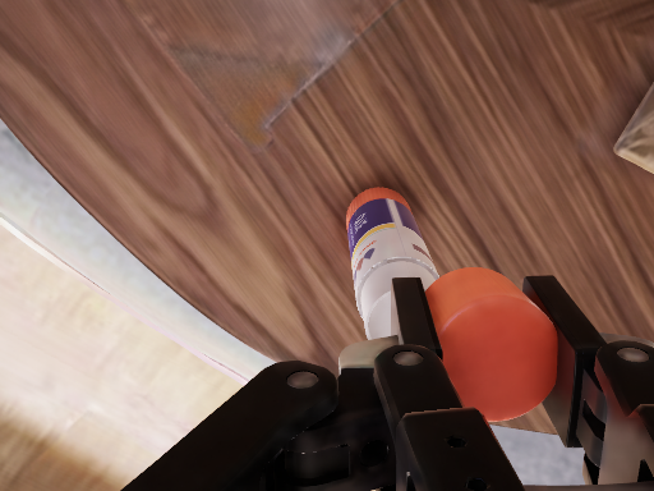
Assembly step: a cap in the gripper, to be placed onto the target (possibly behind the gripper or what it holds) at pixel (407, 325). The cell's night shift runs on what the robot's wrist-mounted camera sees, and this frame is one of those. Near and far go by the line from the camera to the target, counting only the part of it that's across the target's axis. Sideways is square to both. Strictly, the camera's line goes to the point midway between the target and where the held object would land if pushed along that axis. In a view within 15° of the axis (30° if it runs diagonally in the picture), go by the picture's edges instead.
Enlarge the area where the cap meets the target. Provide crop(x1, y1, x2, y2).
crop(280, 131, 640, 491)
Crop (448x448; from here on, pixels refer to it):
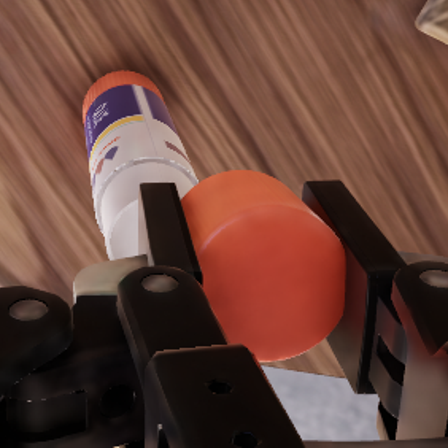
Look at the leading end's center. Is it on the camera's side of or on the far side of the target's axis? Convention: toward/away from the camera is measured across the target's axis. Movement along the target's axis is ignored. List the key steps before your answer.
Leading end at (237, 239), target at (159, 242)
Gap along the axis ≈ 29.8 mm
Pushed straight on, it lands at (210, 178)
Its miss has a component of 44.1 px towards the camera
Scale that way ≈ 4.07 px/mm
Offset = 44.1 / 4.07 = 10.8 mm
Answer: camera's side
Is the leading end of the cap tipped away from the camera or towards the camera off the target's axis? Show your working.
If it were straight, the cap would be seen about 29° from end-on
It's seen about 21° from end-on
Its back end leans 29 - 21 = 8° towards the camera, so its leading end points away from the camera
Answer: away
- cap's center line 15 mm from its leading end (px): (255, 265)
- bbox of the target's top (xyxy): [106, 194, 211, 289]
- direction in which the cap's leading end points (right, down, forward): [-0.01, -0.19, 0.98]
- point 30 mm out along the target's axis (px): (177, 312)
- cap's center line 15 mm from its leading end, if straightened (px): (255, 277)
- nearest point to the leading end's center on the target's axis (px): (177, 311)
